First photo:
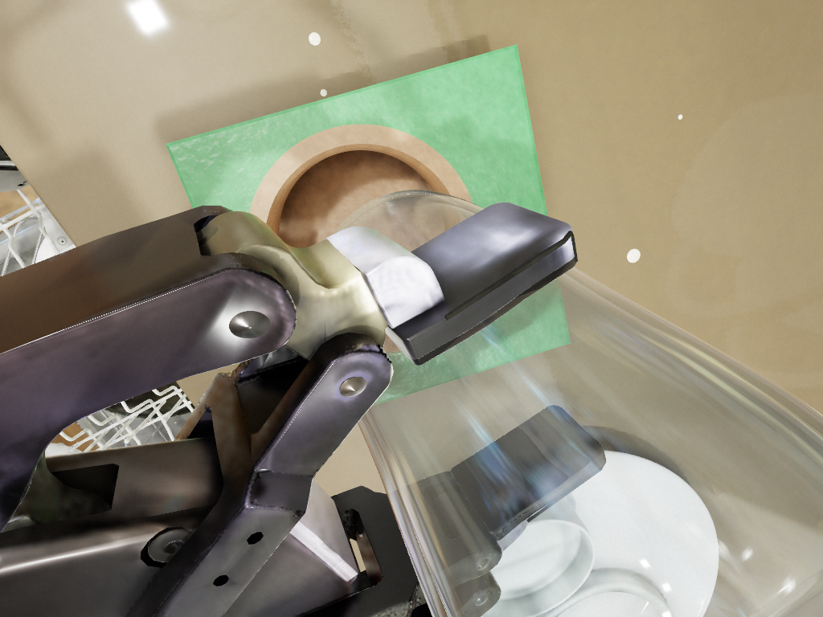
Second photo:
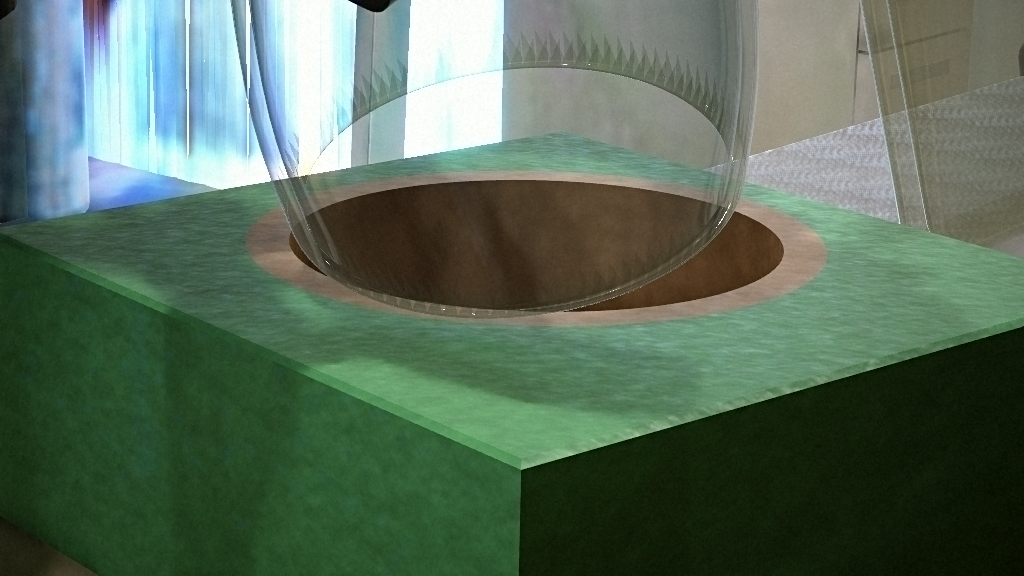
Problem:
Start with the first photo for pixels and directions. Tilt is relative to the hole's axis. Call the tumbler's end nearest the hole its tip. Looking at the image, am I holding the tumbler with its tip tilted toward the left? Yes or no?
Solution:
Yes
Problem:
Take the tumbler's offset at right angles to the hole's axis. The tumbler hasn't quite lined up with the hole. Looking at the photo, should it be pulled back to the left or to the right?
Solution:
It should be pulled back to the left.
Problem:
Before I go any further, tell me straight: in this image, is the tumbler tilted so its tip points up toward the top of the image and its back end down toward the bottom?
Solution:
Yes
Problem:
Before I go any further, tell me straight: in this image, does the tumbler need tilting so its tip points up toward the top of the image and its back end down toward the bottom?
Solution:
No
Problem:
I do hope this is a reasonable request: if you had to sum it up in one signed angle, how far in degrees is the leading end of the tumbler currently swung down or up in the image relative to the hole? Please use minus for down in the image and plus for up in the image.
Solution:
+14.1°
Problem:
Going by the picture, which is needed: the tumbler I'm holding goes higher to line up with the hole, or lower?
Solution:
higher
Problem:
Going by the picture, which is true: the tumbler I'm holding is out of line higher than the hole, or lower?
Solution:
lower
